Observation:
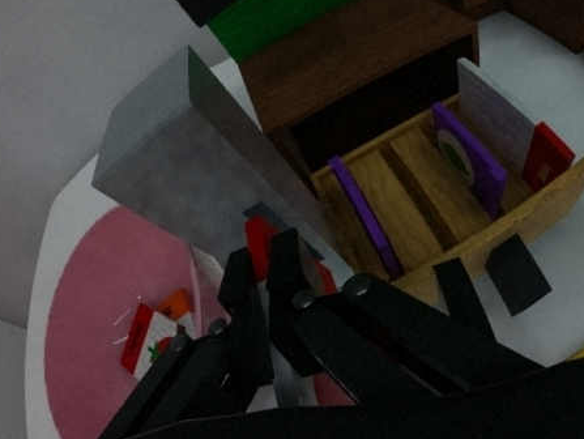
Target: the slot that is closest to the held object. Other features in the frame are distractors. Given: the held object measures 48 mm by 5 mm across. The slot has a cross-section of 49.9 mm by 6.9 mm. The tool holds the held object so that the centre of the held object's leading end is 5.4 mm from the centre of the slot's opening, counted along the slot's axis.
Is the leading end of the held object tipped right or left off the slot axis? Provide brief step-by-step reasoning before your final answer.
Leading end at (295, 251)
30 mm back along its center line: (318, 339)
If it were straight, that would be at (326, 337)
The difference has a component of 7.7 px left
At about 3.57 px/mm, that's 7.7 / 3.57 = 2.2 mm
Its rear end leans asin(2.2 / 30) = 4° that way, so its leading end points right
Answer: right
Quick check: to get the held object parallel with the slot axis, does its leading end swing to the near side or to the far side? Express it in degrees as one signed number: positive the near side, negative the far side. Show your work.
If it were straight, the held object would be seen about 61° from end-on
It's seen about 59° from end-on
Its rear end leans 61 - 59 = 2° to the near side, so its leading end points to the far side
Answer: 2
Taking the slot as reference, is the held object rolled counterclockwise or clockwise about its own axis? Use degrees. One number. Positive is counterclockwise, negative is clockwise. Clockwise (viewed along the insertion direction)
3
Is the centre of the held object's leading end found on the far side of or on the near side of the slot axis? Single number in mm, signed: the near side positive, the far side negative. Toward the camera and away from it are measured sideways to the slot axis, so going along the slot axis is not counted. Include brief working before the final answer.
Leading end at (295, 251), slot at (291, 240)
Gap along the axis ≈ 5.4 mm
Pushed straight in, it lands at (290, 238)
Its miss has a component of 2.5 px to the near side
Scale that way ≈ 1.54 px/mm
Offset = 2.5 / 1.54 = 1.6 mm
Answer: 1.6
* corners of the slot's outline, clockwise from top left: (241, 212), (261, 200), (325, 258), (311, 266)
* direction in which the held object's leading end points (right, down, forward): [-0.22, -0.75, 0.62]
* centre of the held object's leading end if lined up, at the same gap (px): (296, 253)
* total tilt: 5°
